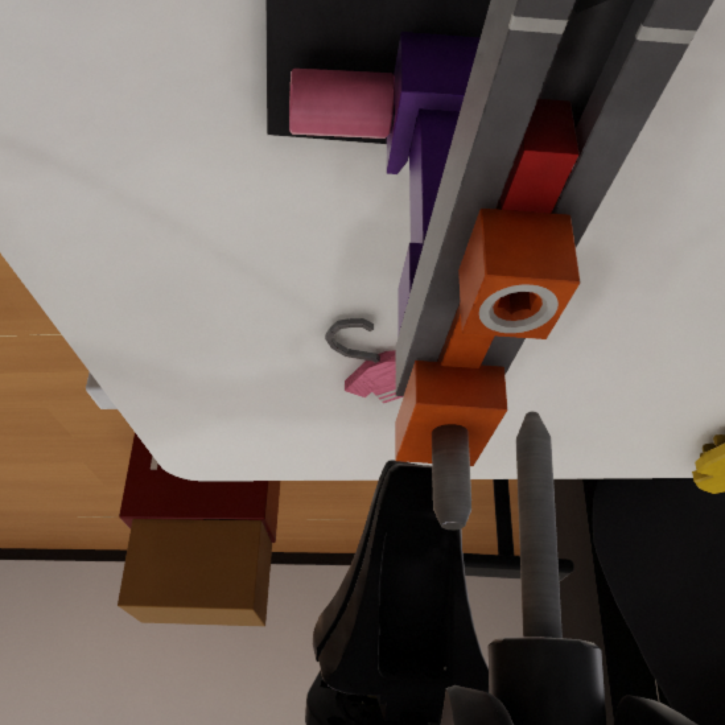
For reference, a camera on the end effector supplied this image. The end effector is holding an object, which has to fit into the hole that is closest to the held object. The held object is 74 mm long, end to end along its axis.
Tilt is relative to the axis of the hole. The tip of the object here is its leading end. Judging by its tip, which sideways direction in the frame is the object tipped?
Right

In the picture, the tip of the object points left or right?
right

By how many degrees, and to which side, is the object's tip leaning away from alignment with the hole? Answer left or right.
3 degrees, right

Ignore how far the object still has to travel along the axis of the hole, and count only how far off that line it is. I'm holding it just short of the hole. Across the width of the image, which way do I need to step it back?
To the left.

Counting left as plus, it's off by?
-1 mm

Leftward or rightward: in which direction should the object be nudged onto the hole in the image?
Leftward

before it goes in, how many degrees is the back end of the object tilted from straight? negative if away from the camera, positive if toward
-7°

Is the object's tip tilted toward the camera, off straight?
Yes.

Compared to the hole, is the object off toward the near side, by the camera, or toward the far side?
Toward the near side, 2 mm.

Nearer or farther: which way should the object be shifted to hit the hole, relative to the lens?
Farther

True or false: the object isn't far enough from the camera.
True
